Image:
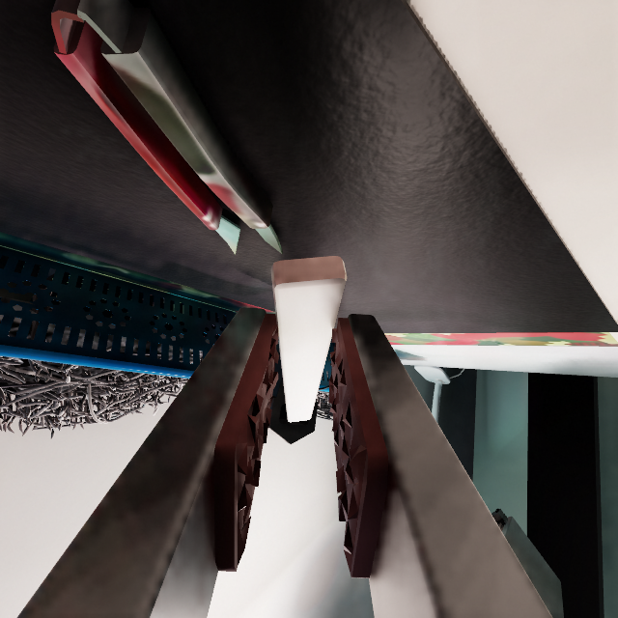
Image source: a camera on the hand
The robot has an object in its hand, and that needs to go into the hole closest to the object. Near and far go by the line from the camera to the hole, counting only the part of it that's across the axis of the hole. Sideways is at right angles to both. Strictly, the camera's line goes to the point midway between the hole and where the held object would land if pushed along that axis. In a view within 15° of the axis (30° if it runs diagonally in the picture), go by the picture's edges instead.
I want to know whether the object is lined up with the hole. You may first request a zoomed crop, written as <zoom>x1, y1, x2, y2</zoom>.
<zoom>240, 380, 360, 500</zoom>
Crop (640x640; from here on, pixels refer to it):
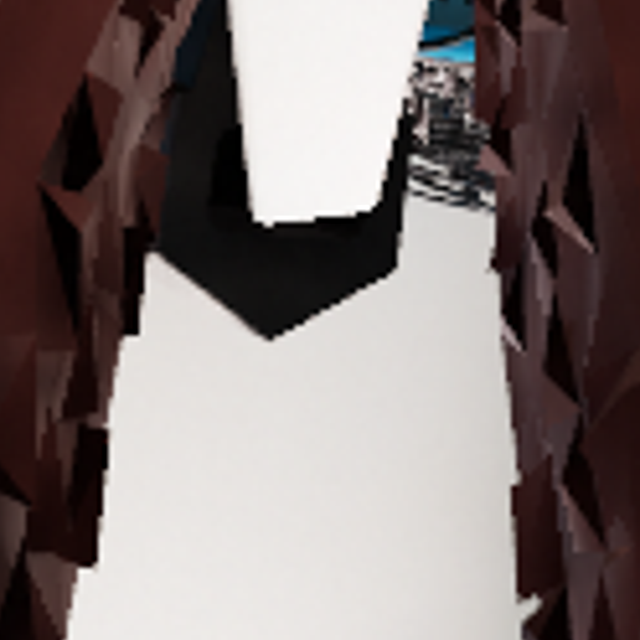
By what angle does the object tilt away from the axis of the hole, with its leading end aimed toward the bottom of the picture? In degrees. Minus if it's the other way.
9
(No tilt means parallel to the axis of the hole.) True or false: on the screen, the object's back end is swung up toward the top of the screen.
True
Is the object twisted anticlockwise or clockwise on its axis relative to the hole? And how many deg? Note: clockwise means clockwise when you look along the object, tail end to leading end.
anticlockwise, 11 degrees
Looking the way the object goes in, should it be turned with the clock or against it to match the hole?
With it
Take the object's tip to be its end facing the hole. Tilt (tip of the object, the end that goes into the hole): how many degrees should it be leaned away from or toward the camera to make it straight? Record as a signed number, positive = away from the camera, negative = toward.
-28°
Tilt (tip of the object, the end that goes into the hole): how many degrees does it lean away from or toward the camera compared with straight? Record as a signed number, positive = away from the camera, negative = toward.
28°
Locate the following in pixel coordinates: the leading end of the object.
(313, 192)
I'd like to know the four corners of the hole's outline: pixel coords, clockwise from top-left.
(218, 125), (374, 141), (362, 241), (204, 229)
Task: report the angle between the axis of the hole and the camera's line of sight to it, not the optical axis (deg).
25 degrees
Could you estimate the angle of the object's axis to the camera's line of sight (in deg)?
9 degrees
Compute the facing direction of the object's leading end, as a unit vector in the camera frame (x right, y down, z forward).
[-0.04, 0.45, 0.89]
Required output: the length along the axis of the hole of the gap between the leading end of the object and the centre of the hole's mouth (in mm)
4.3 mm
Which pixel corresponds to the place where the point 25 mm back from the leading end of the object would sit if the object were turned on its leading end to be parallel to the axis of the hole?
(436, 235)
